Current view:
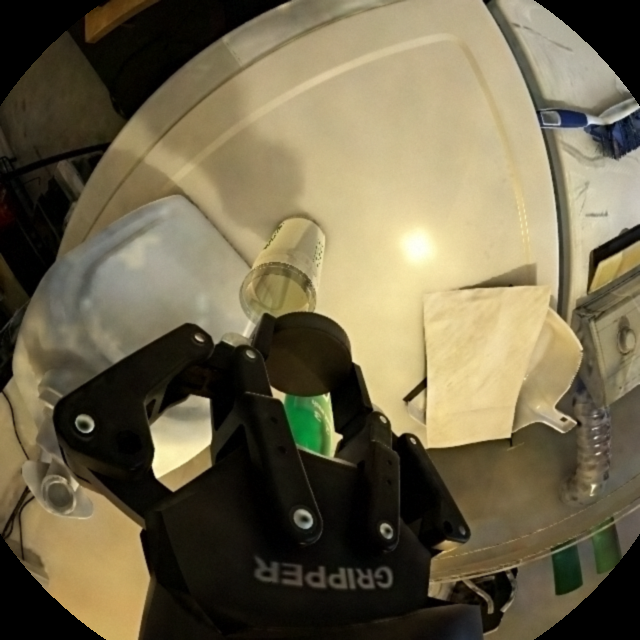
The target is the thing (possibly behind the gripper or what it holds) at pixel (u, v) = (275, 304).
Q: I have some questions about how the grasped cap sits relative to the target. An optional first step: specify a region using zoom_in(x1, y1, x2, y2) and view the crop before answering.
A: zoom_in(170, 230, 410, 470)
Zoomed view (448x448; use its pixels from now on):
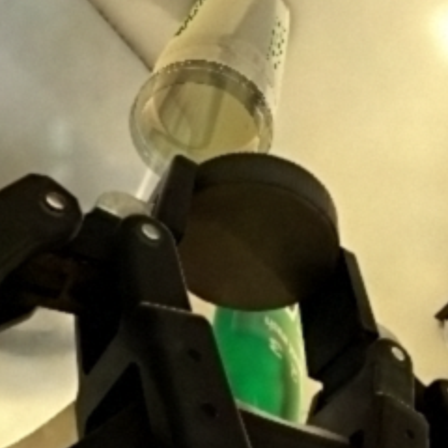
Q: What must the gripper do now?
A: Tilt the grasped cap's rear end 2° left and 5° to the far side, pivoting on its leading end. Move the grasped cap 22.3 mm left and 11.7 mm to the near side. Then push it straight on.
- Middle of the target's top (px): (197, 138)
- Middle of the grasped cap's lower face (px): (251, 224)
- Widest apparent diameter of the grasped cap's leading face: 172 px
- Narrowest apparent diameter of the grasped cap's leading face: 132 px
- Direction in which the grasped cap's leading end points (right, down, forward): [0.01, -0.55, 0.83]
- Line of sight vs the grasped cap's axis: 40°
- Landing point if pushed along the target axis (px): (258, 183)
